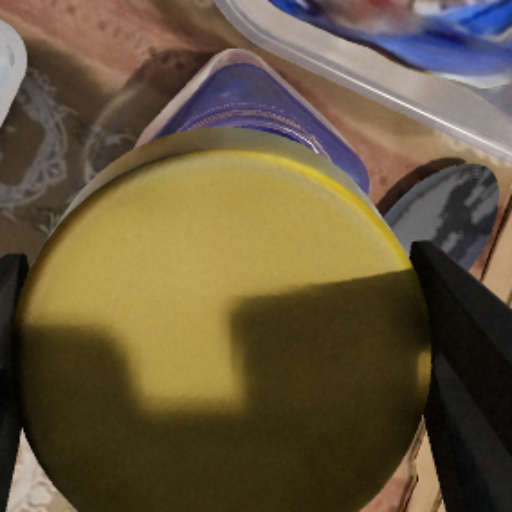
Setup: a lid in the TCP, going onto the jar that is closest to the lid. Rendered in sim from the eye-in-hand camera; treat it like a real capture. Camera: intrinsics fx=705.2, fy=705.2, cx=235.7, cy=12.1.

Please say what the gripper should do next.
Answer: Shift the lid 6.5 mm right and 10.8 mm farther from the camera. Then slide it straight on.
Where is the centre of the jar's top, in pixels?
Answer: (247, 215)
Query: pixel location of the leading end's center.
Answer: (222, 308)
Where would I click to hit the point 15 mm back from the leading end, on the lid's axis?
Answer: (222, 360)
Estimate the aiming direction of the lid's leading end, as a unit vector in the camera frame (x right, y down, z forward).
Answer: [-0.02, -0.04, 1.00]
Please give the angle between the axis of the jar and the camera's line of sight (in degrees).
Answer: 18°
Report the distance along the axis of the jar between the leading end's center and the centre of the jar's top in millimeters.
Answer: 78.3 mm
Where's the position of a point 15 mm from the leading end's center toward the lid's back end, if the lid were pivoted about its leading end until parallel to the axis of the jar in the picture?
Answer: (222, 358)
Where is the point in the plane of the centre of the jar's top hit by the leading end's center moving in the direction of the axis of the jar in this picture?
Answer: (220, 177)
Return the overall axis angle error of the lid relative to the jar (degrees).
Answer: 1°
